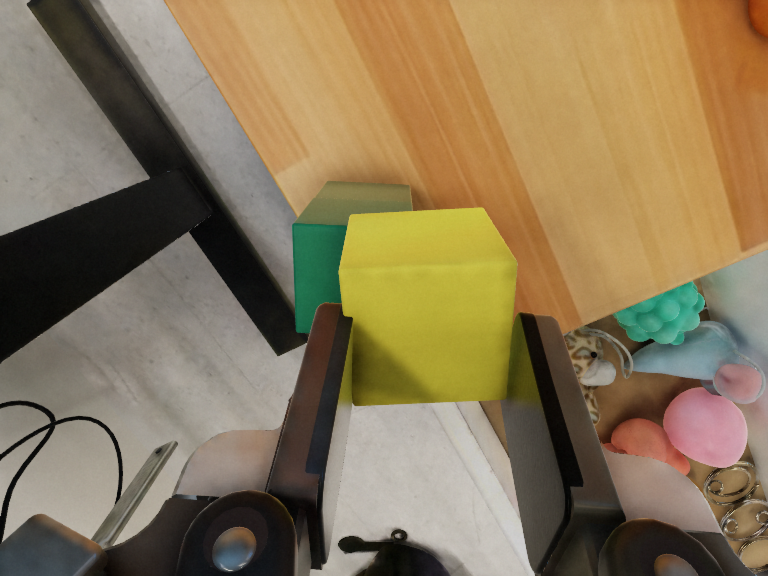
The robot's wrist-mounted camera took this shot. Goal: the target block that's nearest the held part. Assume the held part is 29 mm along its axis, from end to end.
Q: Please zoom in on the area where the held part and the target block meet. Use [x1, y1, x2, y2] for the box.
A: [260, 50, 710, 500]
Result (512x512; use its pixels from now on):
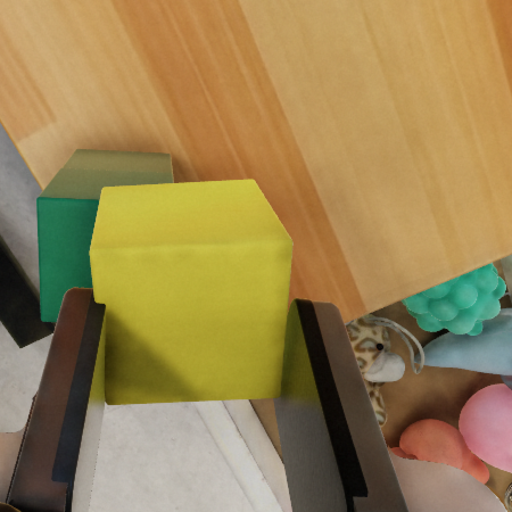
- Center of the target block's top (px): [105, 266]
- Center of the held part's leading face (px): [179, 250]
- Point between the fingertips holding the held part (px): [194, 336]
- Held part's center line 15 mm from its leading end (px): [185, 285]
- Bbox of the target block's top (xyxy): [34, 196, 177, 329]
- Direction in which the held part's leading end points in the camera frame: [0.00, -0.45, 0.89]
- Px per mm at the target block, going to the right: 4.7
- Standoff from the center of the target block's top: 4.4 mm
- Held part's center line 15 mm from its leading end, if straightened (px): [182, 280]
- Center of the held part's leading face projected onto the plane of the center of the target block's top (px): [178, 243]
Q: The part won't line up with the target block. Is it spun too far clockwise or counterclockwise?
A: It's spun 5° too far counterclockwise.
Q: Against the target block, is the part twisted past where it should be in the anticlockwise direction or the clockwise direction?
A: anticlockwise
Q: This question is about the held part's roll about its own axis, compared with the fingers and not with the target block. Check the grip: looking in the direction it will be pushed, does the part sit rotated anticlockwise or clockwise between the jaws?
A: It sits rotated anticlockwise between the jaws.
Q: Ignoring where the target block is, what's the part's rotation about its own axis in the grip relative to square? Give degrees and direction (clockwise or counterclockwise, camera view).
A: 6° counterclockwise
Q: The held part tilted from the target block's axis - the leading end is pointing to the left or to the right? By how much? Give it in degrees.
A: Left, 2°
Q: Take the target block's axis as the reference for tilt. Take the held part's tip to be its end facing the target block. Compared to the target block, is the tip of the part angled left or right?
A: Left.
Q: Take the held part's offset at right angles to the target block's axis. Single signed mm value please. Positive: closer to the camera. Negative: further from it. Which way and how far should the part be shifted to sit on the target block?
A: -6.6
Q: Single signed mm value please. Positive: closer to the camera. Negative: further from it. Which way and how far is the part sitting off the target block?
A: 6.6
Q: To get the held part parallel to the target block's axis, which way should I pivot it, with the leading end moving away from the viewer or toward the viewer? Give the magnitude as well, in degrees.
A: Away, 4°
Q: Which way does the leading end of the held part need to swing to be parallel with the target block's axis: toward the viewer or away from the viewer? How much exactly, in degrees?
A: Away, 4°
